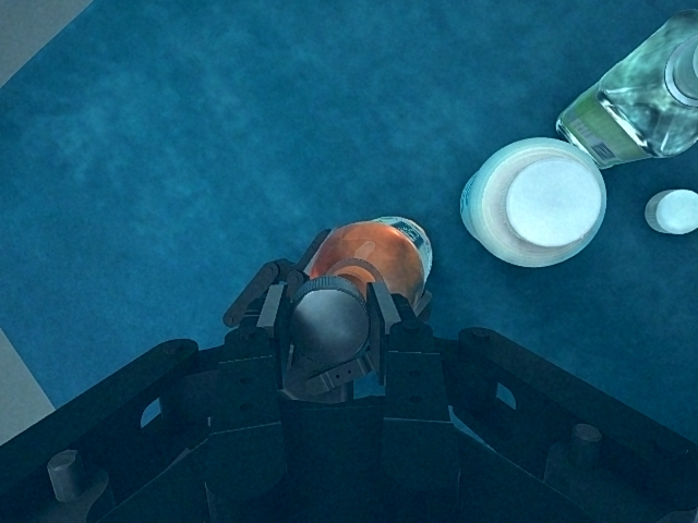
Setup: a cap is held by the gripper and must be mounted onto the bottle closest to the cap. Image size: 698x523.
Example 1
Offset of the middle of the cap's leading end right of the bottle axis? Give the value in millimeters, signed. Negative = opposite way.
0
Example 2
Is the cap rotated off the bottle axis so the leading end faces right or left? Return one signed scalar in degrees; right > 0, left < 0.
-16
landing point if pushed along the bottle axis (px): [345, 297]
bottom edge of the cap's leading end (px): [329, 348]
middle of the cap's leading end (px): [328, 312]
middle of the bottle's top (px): [345, 297]
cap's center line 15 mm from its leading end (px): [329, 324]
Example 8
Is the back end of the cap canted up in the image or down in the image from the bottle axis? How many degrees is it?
down, 4°
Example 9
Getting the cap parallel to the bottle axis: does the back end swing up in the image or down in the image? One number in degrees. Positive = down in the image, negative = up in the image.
-4
